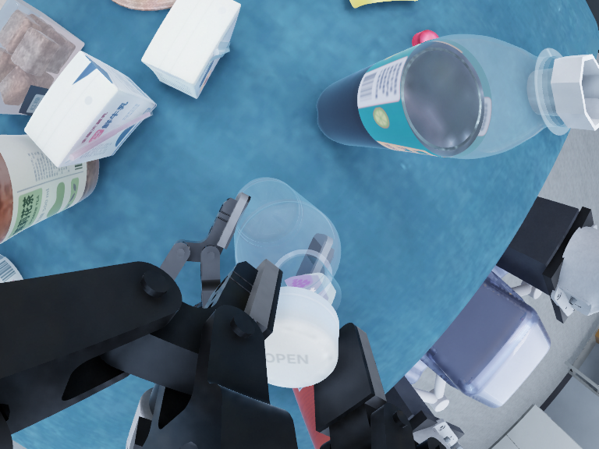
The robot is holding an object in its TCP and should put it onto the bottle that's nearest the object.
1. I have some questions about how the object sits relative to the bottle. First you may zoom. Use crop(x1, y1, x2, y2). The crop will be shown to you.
crop(190, 150, 400, 360)
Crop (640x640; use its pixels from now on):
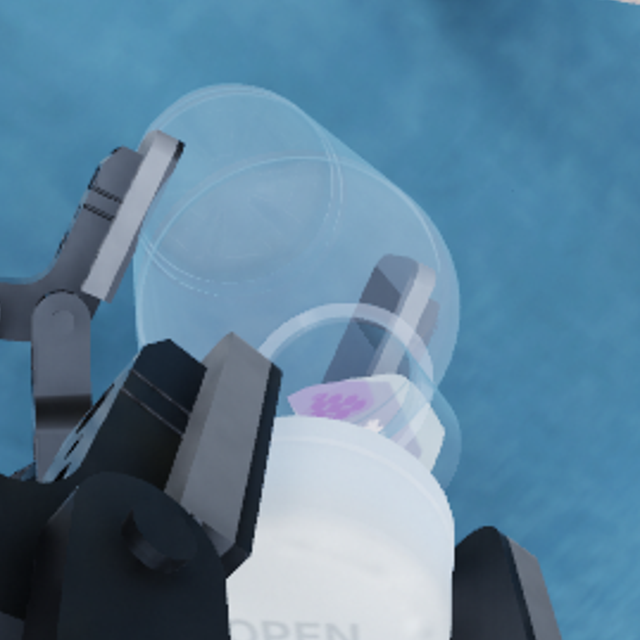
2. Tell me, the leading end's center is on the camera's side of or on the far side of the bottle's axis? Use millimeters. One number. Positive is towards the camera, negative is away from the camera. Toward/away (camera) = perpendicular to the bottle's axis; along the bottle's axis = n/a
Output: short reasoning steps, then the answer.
Leading end at (310, 532), bottle at (342, 398)
Gap along the axis ≈ 35.4 mm
Pushed straight on, it lands at (264, 400)
Its miss has a component of 29.2 px towards the camera
Scale that way ≈ 5.77 px/mm
Offset = 29.2 / 5.77 = 5.1 mm
Final answer: 5.1
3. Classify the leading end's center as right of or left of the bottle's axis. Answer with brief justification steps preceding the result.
Leading end at (310, 532), bottle at (342, 398)
Gap along the axis ≈ 35.4 mm
Pushed straight on, it lands at (264, 400)
Its miss has a component of 72.1 px left
Scale that way ≈ 6.61 px/mm
Offset = 72.1 / 6.61 = 10.9 mm
Final answer: left
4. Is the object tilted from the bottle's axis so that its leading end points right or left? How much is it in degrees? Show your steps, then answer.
Leading end at (310, 532)
10 mm back along its center line: (299, 590)
If it were straight, that would be at (329, 583)
The difference has a component of 29.9 px left
At about 9.22 px/mm, that's 29.9 / 9.22 = 3.2 mm
Its tail end leans asin(3.2 / 10) = 19° that way, so its leading end points right
Final answer: right, 19°
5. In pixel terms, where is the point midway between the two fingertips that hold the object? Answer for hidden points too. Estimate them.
(330, 530)
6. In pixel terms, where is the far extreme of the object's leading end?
(356, 627)
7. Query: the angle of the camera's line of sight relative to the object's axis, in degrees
41°
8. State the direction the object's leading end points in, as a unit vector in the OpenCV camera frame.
[0.10, -0.36, 0.93]
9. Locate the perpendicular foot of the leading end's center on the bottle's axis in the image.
(409, 526)
